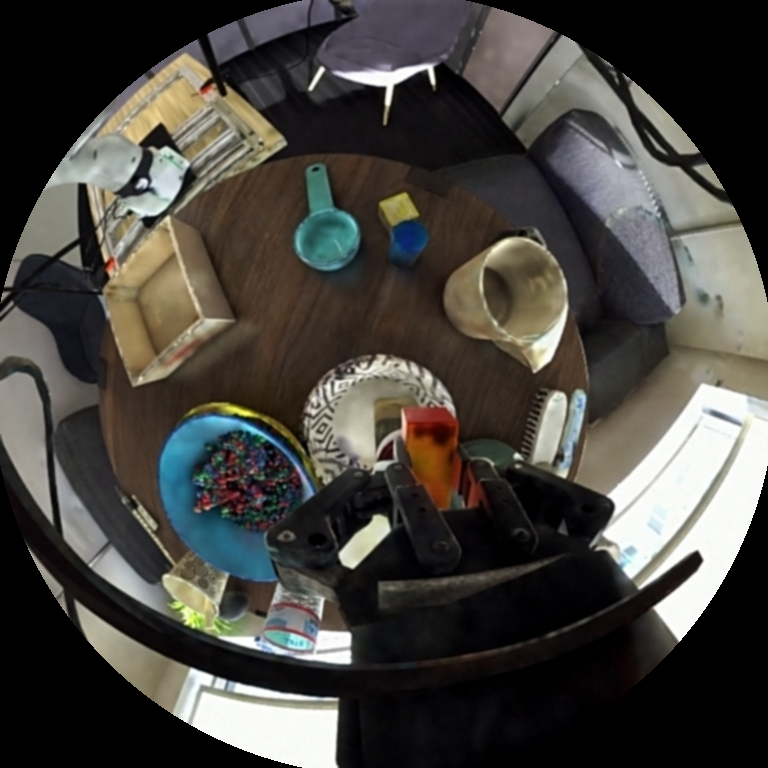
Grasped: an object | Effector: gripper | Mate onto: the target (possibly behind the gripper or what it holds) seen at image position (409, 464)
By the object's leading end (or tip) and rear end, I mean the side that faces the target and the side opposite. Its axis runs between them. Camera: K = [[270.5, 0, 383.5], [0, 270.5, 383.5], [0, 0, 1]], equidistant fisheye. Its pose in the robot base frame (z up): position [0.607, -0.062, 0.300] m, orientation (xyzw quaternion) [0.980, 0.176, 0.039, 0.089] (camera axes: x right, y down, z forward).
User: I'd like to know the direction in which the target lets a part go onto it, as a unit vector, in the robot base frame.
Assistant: [0.00, 0.00, -1.00]

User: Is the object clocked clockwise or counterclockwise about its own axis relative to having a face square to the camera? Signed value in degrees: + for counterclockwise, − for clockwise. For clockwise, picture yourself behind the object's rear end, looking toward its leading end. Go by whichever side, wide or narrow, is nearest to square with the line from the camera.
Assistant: -21

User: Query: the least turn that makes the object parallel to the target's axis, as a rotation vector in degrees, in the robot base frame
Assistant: [-1, 1, 0]

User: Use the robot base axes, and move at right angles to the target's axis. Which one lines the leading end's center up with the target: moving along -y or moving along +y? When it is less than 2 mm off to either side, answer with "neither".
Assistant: -y

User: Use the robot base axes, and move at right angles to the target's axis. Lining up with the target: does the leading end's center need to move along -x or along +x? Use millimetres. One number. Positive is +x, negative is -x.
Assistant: -3.7

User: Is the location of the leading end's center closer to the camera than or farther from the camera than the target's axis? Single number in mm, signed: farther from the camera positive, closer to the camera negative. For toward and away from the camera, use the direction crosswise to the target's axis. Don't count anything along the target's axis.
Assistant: -8.2

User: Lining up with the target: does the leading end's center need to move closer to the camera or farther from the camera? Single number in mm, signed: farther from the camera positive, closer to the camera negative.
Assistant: 8.2
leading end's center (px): [422, 449]
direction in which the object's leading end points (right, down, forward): [-0.02, -0.20, 0.98]
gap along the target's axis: 1.3 mm
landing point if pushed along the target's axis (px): [422, 448]
